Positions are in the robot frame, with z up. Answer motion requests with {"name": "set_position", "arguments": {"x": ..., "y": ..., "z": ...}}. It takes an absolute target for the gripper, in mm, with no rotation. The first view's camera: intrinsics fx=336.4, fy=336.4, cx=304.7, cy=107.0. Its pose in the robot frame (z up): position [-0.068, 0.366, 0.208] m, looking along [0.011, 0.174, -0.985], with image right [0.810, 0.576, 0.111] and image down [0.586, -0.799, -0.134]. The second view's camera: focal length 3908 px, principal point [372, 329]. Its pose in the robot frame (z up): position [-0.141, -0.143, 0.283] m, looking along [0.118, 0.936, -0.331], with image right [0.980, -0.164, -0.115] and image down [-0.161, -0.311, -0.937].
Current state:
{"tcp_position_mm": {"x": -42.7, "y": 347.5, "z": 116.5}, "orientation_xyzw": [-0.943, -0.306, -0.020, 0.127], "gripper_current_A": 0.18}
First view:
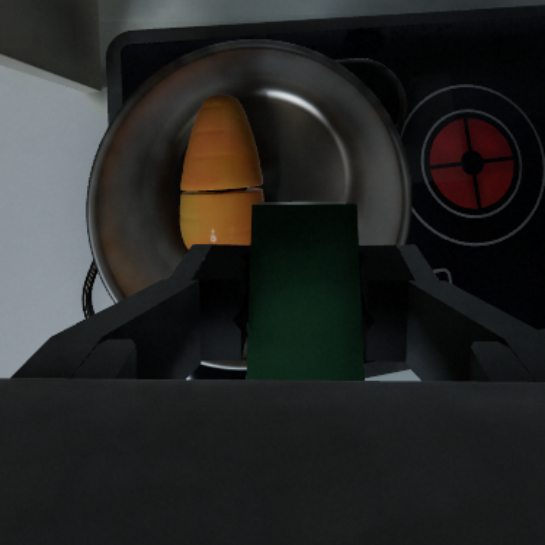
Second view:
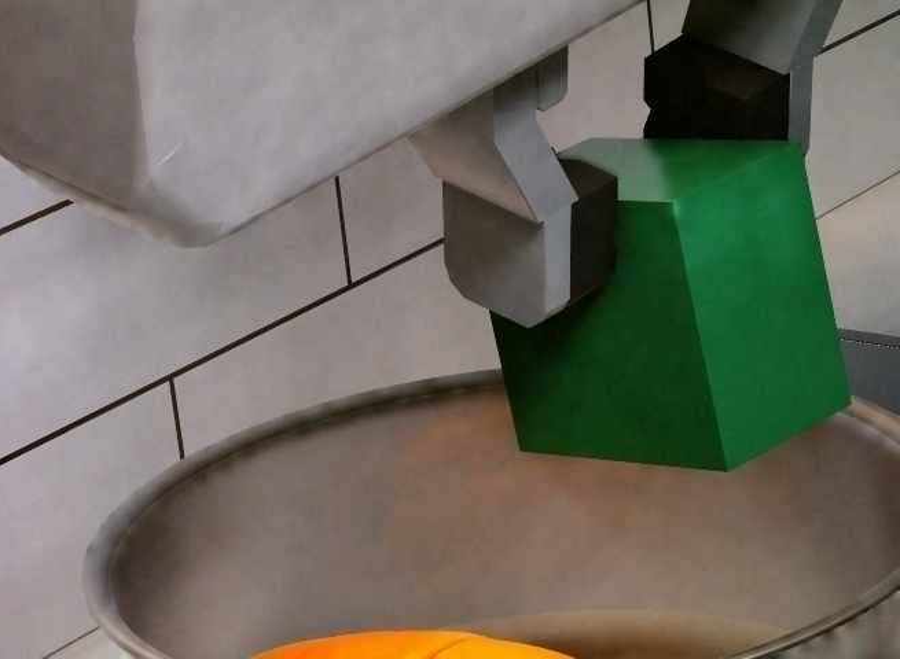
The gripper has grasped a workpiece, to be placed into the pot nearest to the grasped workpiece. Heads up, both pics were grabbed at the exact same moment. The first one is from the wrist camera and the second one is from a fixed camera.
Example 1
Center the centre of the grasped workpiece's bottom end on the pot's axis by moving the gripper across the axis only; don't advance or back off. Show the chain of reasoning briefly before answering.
Now at {"x": -42.7, "y": 347.5, "z": 116.5}
Move by {"x": -23.0, "y": 9.2, "z": 0.0}
x: -42.7 - 23.0 = -65.7
y: 347.5 + 9.2 = 356.7
z: 116.5 + 0.0 = 116.5
Answer: {"name": "set_position", "arguments": {"x": -65.7, "y": 356.7, "z": 116.5}}

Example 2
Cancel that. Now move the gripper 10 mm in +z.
{"name": "set_position", "arguments": {"x": -42.7, "y": 347.5, "z": 126.5}}
